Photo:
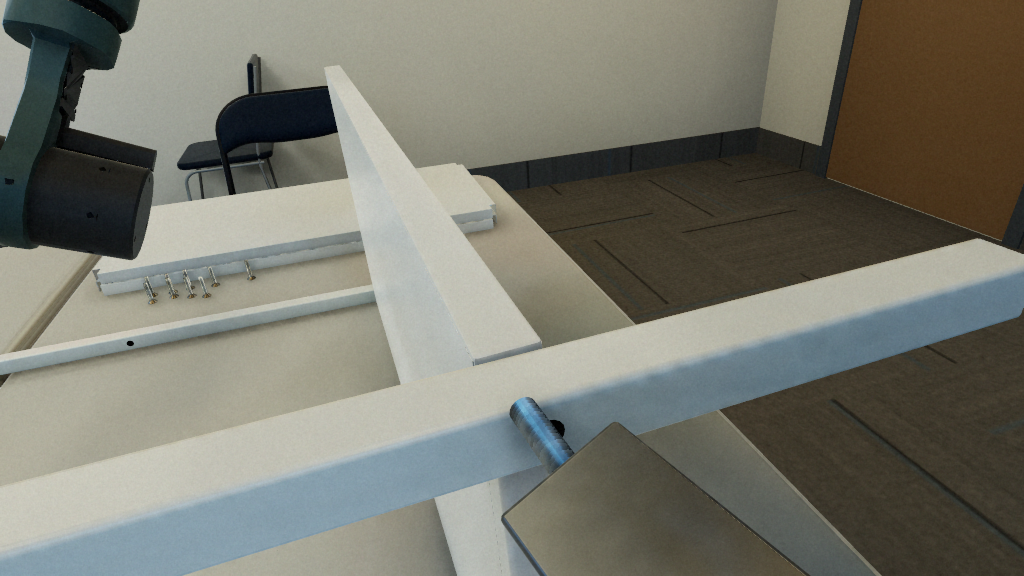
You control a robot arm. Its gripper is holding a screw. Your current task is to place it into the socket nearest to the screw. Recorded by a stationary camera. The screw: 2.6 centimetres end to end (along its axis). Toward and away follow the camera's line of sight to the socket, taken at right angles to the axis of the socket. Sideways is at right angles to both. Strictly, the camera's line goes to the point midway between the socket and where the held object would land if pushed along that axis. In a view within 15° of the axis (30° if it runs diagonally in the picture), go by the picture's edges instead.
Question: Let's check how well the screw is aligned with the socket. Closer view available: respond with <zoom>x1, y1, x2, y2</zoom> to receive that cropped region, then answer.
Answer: <zoom>380, 310, 590, 520</zoom>
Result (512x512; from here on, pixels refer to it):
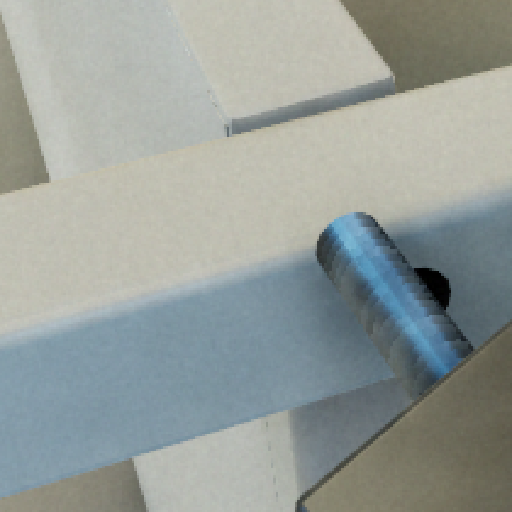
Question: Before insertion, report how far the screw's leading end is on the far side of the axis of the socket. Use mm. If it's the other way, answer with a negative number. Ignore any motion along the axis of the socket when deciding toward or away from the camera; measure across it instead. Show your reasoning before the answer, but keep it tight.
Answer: Leading end at (344, 237), socket at (410, 303)
Gap along the axis ≈ 1.1 mm
Pushed straight in, it lands at (338, 226)
Its miss has a component of 102.2 px closer to the camera
Scale that way ≈ 10.29 px/mm
Offset = 102.2 / 10.29 = 9.9 mm
Final answer: -9.9
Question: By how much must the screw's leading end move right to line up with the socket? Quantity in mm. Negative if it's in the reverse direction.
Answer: 1.6
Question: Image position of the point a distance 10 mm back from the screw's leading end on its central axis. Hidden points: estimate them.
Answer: (411, 330)
